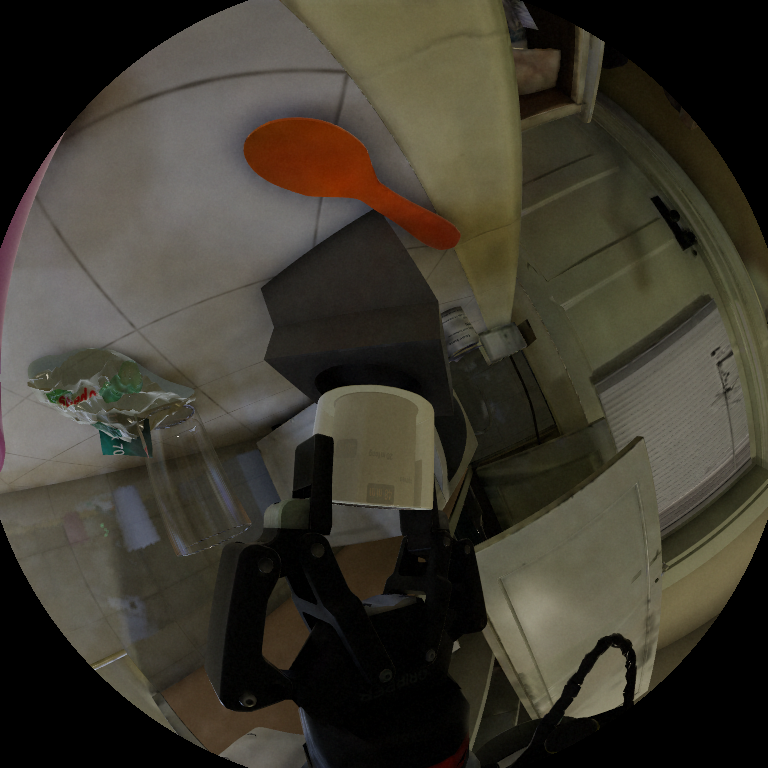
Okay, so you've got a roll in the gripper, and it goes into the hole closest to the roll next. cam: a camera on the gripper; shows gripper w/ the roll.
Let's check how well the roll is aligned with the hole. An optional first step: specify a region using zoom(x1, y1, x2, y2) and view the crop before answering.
zoom(250, 240, 550, 540)
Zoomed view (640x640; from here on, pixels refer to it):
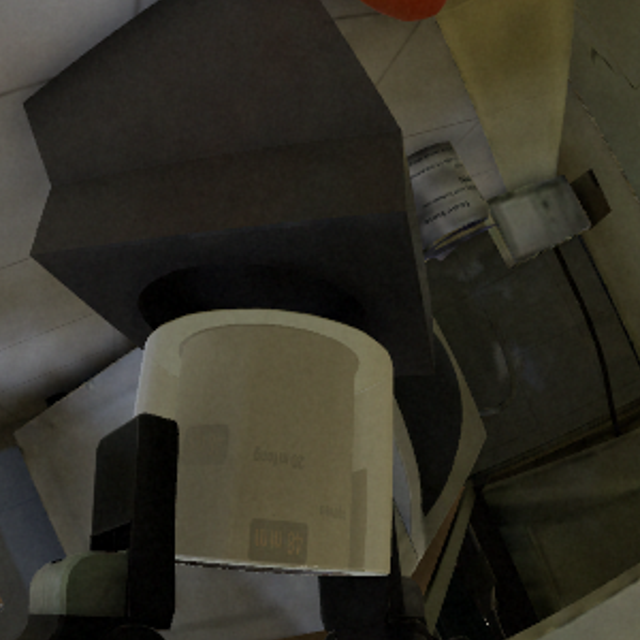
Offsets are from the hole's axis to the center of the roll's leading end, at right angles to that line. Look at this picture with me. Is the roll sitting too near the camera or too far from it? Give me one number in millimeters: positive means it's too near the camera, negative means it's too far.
+8 mm
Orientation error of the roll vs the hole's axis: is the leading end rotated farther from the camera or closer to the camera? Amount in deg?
0°
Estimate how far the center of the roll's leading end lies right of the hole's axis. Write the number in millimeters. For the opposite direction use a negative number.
5
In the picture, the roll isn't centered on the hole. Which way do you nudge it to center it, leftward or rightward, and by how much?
Leftward, 5 mm
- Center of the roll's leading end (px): [268, 362]
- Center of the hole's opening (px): [253, 322]
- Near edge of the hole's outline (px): [257, 263]
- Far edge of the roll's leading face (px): [263, 399]
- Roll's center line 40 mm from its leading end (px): [255, 533]
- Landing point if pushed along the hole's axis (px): [273, 311]
